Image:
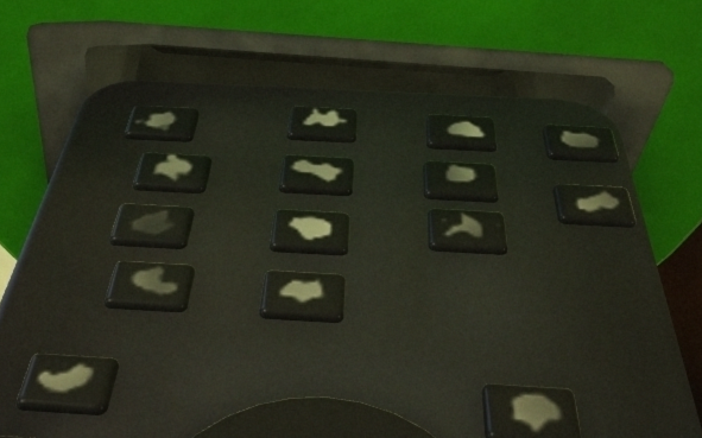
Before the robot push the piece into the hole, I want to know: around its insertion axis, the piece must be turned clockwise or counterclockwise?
Clockwise
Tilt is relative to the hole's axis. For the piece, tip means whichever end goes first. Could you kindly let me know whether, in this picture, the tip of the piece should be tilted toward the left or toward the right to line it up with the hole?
The tip should be tilted toward the left.
